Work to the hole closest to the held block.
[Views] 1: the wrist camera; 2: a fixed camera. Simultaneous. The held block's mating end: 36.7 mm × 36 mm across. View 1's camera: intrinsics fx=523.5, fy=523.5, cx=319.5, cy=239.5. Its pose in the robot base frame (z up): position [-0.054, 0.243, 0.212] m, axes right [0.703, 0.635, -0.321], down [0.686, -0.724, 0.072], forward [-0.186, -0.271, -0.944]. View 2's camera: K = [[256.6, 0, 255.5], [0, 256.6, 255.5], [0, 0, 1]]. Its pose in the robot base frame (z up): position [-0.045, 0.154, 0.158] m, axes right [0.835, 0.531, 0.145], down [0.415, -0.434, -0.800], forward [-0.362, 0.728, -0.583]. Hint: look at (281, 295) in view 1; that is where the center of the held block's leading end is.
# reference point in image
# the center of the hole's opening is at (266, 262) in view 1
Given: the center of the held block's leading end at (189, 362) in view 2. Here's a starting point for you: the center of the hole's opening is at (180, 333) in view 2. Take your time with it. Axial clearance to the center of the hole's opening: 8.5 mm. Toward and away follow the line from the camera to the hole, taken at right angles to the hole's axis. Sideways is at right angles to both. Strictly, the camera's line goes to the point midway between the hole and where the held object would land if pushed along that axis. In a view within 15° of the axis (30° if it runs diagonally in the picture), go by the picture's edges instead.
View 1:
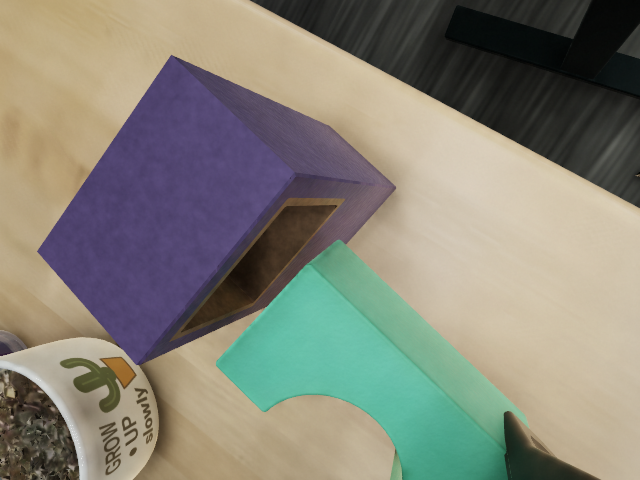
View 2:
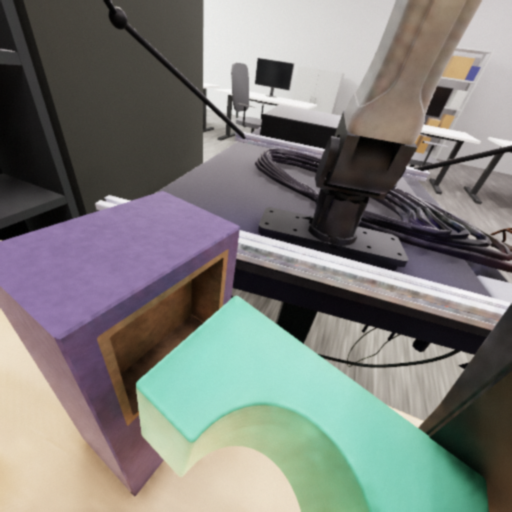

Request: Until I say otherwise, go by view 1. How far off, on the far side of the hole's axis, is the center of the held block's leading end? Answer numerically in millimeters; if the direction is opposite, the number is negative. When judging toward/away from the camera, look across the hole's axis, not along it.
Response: 4
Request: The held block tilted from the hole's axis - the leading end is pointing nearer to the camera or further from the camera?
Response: Nearer
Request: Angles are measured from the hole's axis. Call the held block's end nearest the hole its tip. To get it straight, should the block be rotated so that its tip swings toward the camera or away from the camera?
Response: Away from the camera
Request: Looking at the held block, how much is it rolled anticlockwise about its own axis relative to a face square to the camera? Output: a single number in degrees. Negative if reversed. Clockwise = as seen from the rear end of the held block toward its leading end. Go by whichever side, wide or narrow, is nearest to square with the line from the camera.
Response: 24
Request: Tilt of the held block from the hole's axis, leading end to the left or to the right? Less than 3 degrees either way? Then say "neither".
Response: neither
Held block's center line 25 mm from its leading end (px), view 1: (347, 360)
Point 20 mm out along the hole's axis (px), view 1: (319, 315)
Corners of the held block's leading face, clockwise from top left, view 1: (307, 262), (339, 237), (262, 319), (212, 364)
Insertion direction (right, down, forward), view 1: [-0.70, -0.69, 0.19]
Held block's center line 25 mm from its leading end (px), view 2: (252, 419)
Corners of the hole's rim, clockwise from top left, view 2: (109, 337), (223, 257), (216, 331), (133, 416)
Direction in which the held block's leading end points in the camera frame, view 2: [-0.80, -0.52, 0.30]
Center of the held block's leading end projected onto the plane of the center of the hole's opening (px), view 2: (169, 347)
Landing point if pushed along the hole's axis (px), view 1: (260, 273)
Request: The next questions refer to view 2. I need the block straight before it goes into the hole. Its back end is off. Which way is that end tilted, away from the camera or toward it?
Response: Away from the camera.
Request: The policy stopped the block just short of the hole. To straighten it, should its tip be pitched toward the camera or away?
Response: Its tip should be pitched away from the camera.
